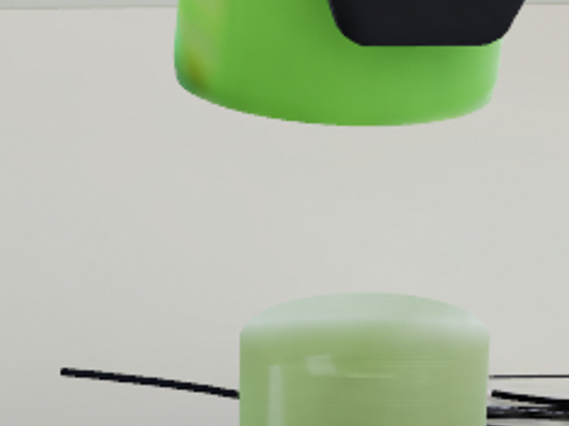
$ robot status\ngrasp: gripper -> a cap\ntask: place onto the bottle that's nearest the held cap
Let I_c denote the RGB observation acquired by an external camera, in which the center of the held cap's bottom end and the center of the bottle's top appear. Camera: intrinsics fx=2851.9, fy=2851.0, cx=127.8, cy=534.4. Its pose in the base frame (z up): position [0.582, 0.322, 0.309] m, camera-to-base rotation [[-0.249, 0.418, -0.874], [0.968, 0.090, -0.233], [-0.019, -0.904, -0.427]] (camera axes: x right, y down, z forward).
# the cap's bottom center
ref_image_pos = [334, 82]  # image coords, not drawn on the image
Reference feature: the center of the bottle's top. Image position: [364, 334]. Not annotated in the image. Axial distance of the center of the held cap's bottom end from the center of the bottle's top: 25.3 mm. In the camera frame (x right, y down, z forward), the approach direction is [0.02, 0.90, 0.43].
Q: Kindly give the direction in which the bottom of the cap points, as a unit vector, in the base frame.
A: [0.04, -0.06, -1.00]
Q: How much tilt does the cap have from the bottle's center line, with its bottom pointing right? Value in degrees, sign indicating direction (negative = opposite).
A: -4
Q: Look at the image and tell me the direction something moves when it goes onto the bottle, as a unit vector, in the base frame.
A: [0.00, 0.00, -1.00]
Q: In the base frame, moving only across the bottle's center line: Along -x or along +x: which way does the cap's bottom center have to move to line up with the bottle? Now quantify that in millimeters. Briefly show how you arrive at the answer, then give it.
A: Move right ≈ 3.2 mm, along [-0.18, 0.98, 0.00]
Move to the far side ≈ 0.8 mm, along [-0.98, -0.18, 0.00]
x: 3.2 × -0.18 + 0.8 × -0.98 = -1.4 mm
So: -x, 1.4 mm
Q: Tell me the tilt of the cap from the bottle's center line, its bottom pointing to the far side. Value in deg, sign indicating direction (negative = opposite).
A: -2
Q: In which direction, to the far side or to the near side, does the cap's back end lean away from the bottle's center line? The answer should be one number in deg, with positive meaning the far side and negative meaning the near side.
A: 2
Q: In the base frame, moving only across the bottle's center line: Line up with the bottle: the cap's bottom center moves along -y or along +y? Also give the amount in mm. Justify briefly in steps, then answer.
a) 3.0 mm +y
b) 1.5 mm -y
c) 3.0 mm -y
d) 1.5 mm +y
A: Move right ≈ 3.2 mm, along [-0.18, 0.98, 0.00]
Move to the far side ≈ 0.8 mm, along [-0.98, -0.18, 0.00]
y: 3.2 × 0.98 + 0.8 × -0.18 = 3.0 mm
So: a
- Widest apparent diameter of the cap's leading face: 323 px
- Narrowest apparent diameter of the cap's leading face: 83 px
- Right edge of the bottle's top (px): [491, 335]
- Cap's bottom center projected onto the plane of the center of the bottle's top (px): [330, 336]
